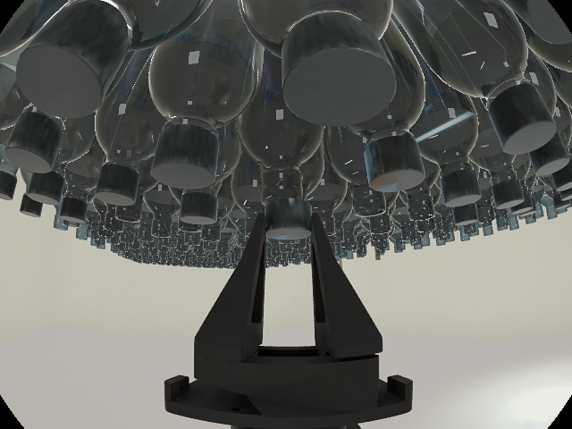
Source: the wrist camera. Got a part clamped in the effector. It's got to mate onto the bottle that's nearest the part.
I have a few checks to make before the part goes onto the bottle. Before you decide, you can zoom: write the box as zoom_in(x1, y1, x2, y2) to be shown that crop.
zoom_in(240, 140, 340, 240)
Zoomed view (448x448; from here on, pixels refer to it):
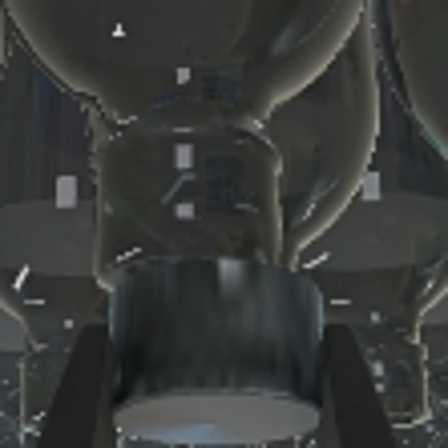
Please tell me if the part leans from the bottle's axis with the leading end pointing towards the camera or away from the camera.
away
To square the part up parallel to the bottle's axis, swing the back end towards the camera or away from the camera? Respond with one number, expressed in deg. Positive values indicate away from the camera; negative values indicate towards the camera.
4.5
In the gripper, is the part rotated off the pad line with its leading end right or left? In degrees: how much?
0.1° left
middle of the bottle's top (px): (187, 280)
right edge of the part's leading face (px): (320, 299)
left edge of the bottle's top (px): (95, 282)
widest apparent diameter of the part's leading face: 208 px
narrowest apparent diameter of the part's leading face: 74 px
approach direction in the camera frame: [-0.02, -0.97, 0.25]
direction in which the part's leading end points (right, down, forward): [0.00, -0.94, 0.33]
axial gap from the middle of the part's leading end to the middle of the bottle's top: 2 mm
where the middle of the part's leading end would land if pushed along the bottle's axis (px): (215, 283)
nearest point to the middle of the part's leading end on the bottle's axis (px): (188, 297)
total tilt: 4.6°
